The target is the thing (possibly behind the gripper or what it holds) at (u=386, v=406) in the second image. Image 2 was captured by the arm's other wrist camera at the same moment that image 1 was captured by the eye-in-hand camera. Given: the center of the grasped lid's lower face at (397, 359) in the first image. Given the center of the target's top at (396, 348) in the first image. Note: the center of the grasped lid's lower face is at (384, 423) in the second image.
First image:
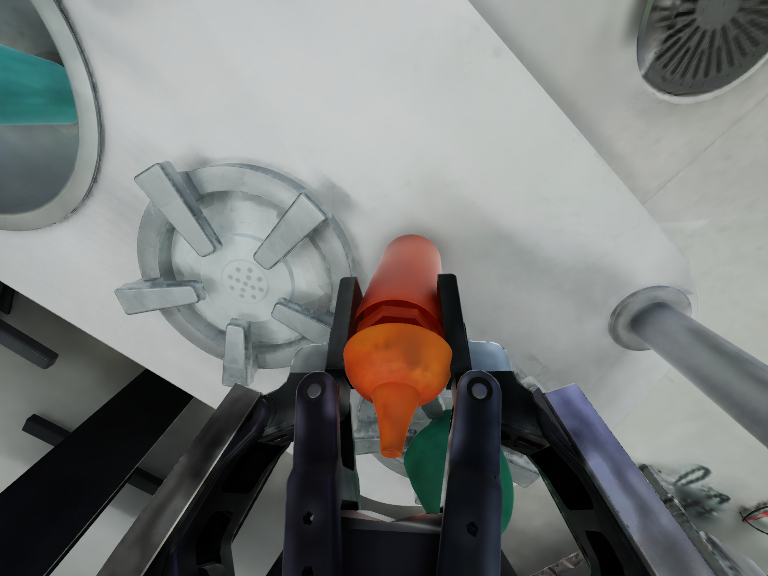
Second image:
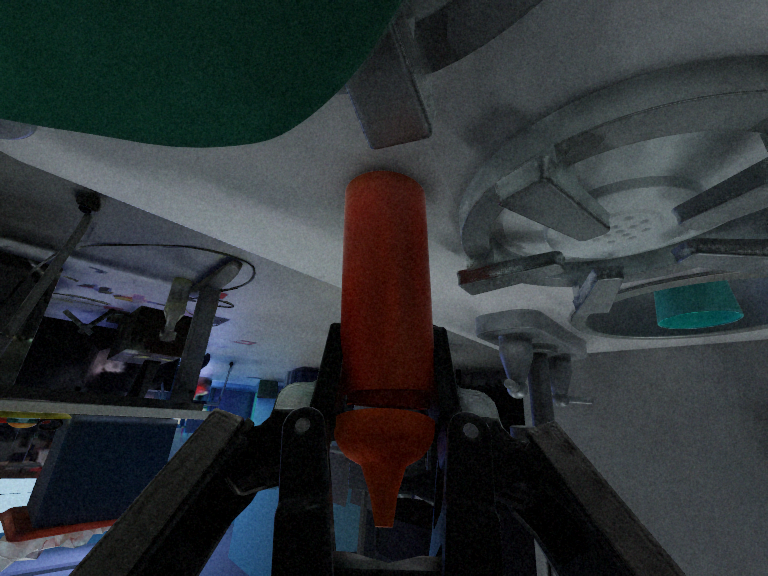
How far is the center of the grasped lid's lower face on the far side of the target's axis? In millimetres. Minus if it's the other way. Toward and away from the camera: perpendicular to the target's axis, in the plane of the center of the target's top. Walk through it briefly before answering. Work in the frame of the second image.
The second image: leading end at (384, 423), target at (386, 406)
The first image: leading end at (397, 359), target at (396, 348)
Let g be the gap along the axis, d the offset away from the second image's camera, and s the offset to the right in the second image
s ≈ -0.6 mm
In the second image it looks 5.4 mm out along the axis: 1.0 g + 0.04 d = 5.4
In the first image it looks 3.3 mm out along the axis: 0.58 g - 0.81 d + 0.11 s = 3.3
Solving: g = 5.4 mm, d = -0.3 mm
So: -0.3
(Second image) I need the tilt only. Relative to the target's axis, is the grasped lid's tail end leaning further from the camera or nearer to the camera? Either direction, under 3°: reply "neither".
nearer
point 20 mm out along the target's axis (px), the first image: (394, 390)
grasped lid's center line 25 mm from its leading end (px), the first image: (396, 437)
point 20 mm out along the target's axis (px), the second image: (383, 471)
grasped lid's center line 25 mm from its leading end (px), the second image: (380, 509)
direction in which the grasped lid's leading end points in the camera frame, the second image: [0.05, -0.80, 0.60]
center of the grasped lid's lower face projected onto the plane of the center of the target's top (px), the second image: (385, 406)
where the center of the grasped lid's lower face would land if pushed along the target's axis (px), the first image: (398, 349)
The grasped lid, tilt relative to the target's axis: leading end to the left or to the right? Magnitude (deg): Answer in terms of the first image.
left, 1°
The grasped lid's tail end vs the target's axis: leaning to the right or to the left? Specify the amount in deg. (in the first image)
right, 1°
